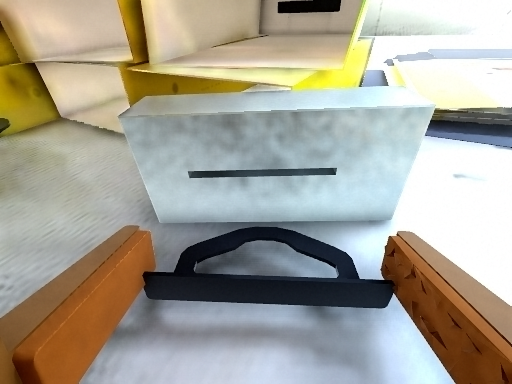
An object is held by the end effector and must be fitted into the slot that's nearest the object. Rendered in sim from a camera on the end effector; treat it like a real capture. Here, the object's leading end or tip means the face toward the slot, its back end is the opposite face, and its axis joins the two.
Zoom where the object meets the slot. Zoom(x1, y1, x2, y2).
zoom(160, 124, 420, 384)
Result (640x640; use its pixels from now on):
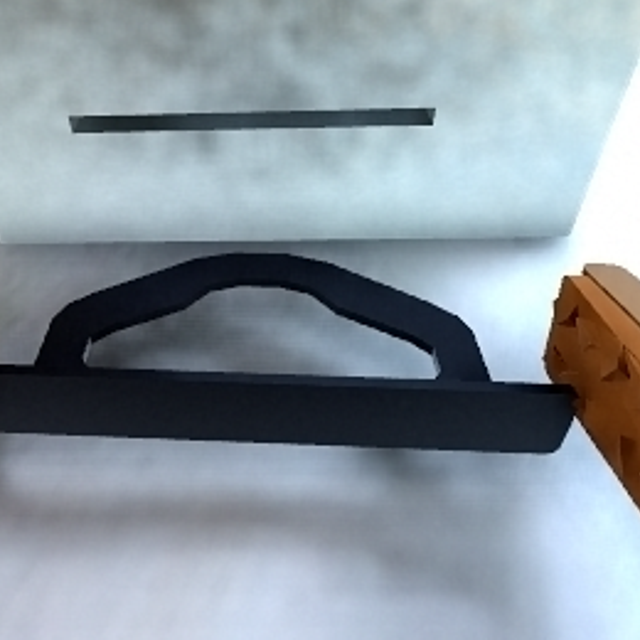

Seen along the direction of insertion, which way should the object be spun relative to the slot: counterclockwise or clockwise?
It should be spun counterclockwise.

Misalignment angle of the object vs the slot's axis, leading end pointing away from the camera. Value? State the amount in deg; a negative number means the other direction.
4.9

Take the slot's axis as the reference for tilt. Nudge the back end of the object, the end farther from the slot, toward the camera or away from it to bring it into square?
Away from it

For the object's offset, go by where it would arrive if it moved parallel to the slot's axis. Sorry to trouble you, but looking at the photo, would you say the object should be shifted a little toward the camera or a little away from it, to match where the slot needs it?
toward

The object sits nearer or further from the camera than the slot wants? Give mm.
Further, 14.1 mm.

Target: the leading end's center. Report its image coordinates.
(260,256)

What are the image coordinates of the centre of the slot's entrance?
(249,120)

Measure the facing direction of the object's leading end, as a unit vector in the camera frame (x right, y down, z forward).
[0.05, -0.53, 0.85]

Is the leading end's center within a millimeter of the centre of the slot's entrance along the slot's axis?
No

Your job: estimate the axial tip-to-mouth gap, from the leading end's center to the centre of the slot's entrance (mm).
12.8 mm

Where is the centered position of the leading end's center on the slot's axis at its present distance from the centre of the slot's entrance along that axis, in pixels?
(247,176)

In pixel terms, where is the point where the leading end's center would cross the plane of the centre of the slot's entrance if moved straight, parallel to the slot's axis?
(261,197)
